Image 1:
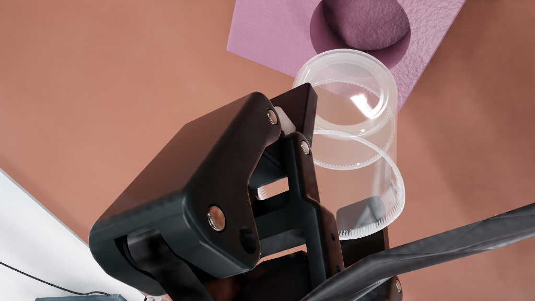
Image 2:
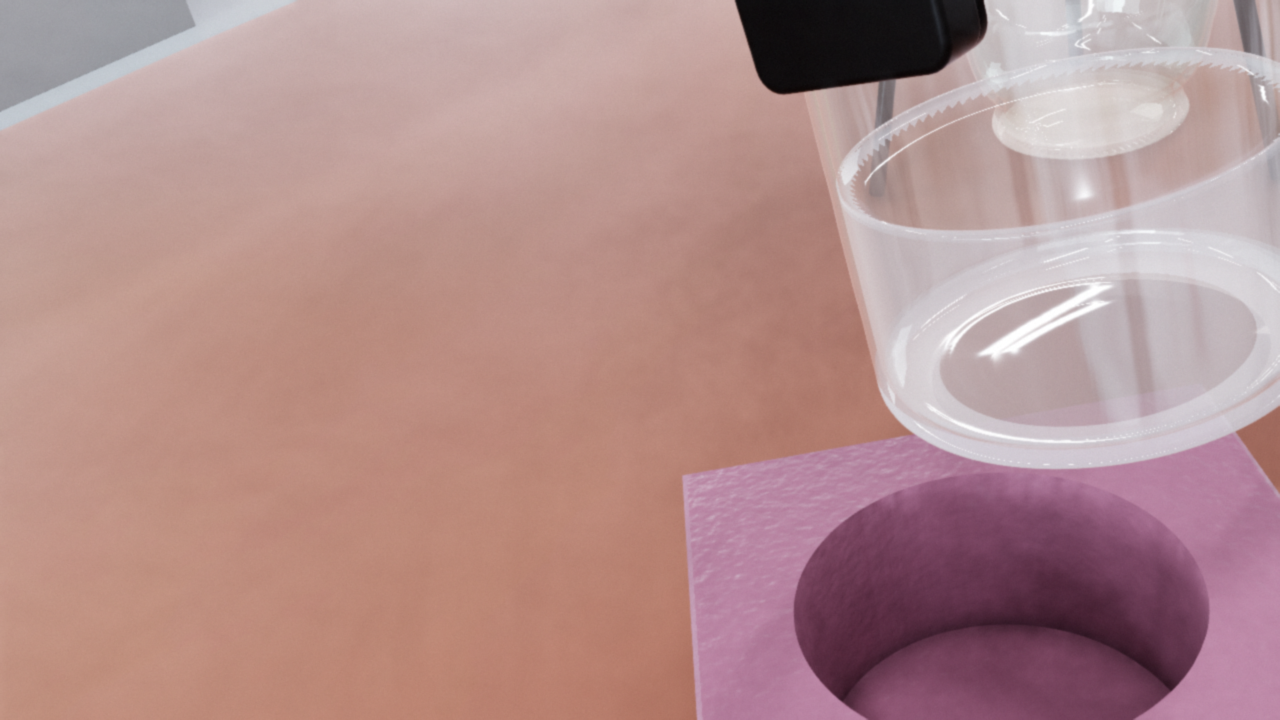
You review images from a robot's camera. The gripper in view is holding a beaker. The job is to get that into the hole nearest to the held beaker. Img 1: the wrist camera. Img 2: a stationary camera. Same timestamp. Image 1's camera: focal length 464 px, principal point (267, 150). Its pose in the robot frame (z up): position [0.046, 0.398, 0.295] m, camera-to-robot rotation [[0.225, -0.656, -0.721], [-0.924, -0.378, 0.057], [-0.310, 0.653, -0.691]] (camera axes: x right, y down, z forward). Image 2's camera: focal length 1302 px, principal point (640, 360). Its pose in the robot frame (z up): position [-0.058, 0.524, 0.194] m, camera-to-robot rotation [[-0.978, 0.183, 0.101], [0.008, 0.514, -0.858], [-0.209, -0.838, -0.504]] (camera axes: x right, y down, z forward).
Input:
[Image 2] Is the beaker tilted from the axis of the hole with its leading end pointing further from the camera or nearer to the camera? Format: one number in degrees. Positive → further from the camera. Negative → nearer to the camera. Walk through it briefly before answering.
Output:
Leading end at (1093, 355)
30 mm back along its center line: (1055, 129)
If it were straight, that would be at (1084, 130)
The difference has a component of 5.9 px further from the camera
At about 3.57 px/mm, that's 5.9 / 3.57 = 1.7 mm
Its rear end leans asin(1.7 / 30) = 3° that way, so its leading end points nearer to the camera
So: -3
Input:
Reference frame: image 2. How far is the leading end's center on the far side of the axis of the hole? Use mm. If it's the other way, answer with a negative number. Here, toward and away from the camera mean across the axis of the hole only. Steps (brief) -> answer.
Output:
Image 2: leading end at (1093, 355), hole at (992, 594)
Image 1: leading end at (344, 93), hole at (358, 34)
Let g be the gap along the axis, d the offset away from image 2's camera, and s the offset to the right in image 2
s ≈ 14.4 mm
In image 2 it looks 28.3 mm out along the axis: 0.74 g + 0.68 d - 0.04 s = 28.3
In image 1 it looks 3.5 mm across the axis (right is positive): 0.96 d - 0.28 s = 3.5
Solving: g = 31.8 mm, d = 7.8 mm
So: 7.8
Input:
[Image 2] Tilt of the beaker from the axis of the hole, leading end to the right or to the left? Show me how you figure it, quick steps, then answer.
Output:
Leading end at (1093, 355)
30 mm back along its center line: (1055, 129)
If it were straight, that would be at (1084, 130)
The difference has a component of 28.0 px to the left
At about 9.37 px/mm, that's 28.0 / 9.37 = 3.0 mm
Its rear end leans asin(3.0 / 30) = 6° that way, so its leading end points to the right
So: right
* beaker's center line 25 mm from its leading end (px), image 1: (339, 122)
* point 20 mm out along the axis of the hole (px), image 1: (351, 53)
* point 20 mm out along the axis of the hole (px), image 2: (980, 476)
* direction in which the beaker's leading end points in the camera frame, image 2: [0.29, 0.86, 0.43]
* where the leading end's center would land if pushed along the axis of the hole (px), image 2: (1101, 553)
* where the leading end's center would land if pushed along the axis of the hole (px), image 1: (355, 61)
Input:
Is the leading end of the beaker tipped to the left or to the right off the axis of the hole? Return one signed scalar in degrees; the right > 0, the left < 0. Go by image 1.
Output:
-5
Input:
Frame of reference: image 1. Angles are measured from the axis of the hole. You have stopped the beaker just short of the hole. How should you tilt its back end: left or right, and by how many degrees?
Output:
Left, 5°
